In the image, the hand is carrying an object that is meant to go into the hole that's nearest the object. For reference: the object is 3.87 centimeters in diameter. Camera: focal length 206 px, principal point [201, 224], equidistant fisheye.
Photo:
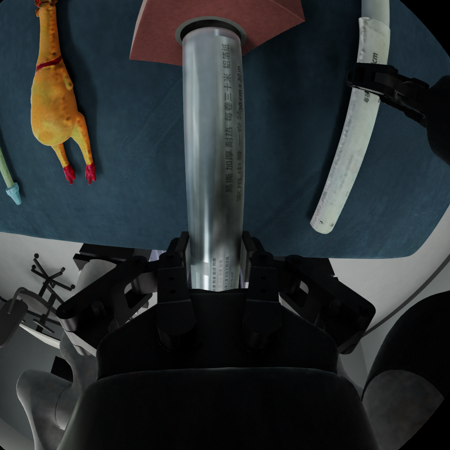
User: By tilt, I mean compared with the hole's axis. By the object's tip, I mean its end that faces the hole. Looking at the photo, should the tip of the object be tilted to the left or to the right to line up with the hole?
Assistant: To the right.
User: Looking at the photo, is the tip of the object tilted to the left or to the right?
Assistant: To the left.
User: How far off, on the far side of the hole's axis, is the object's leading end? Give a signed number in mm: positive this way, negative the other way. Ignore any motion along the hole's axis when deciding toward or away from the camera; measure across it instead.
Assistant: -2.6
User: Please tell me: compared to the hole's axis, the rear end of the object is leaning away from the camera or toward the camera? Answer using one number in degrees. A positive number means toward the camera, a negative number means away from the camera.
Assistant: -6
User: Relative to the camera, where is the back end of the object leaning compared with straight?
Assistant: Away from the camera
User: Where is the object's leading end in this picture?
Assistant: [211, 39]
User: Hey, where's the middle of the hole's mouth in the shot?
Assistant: [210, 37]
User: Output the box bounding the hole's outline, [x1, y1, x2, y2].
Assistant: [180, 19, 241, 51]
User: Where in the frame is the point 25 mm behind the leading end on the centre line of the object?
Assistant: [212, 69]
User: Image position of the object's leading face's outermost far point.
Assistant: [210, 50]
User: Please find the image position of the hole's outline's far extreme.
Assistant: [210, 51]
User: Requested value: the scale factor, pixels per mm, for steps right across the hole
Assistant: 1.5
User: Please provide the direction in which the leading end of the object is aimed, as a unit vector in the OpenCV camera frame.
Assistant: [-0.02, -0.94, -0.35]
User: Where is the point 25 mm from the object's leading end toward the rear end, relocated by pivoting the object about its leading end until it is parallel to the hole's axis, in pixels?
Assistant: [210, 68]
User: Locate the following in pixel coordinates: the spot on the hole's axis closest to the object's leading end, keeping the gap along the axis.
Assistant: [210, 41]
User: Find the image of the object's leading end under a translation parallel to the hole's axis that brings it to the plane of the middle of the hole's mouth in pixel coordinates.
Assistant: [211, 35]
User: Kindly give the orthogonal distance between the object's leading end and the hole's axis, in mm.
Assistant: 2.6 mm
